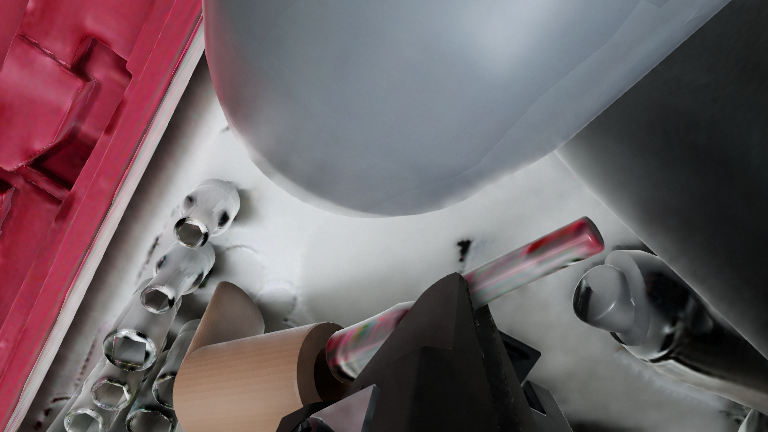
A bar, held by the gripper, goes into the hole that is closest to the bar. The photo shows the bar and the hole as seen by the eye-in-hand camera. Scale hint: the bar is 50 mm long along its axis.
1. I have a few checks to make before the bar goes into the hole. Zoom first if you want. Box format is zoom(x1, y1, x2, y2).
zoom(270, 132, 570, 432)
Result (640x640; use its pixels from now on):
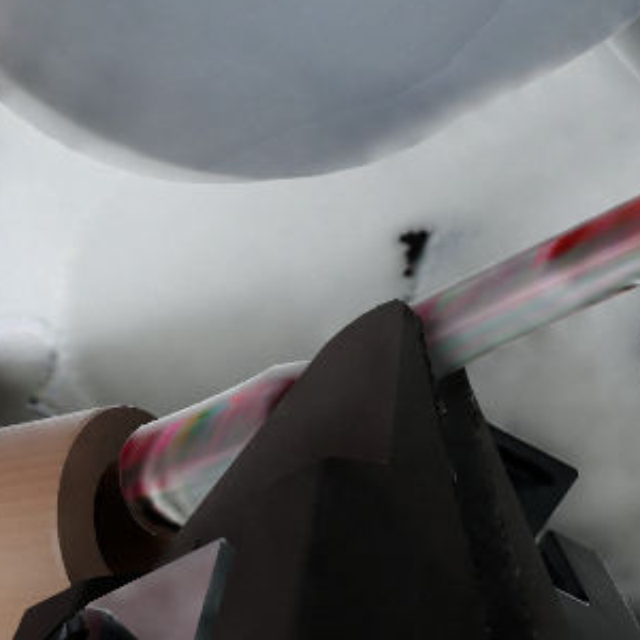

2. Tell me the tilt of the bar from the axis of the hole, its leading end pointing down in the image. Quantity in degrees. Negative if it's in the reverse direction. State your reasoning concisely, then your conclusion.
Leading end at [150, 486]
30 mm back along its center line: [446, 347]
If it were straight, that would be at [474, 436]
The difference has a component of 92.5 px up in the image
At about 14.04 px/mm, that's 92.5 / 14.04 = 6.6 mm
Its back end leans asin(6.6 / 30) = 13° that way, so its leading end points down in the image
Answer: 13
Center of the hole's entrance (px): [135, 519]
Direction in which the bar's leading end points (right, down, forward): [-0.76, 0.46, 0.45]
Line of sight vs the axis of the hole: 50 degrees
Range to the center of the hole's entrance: 10.3 cm
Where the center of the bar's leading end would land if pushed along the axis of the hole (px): [129, 489]
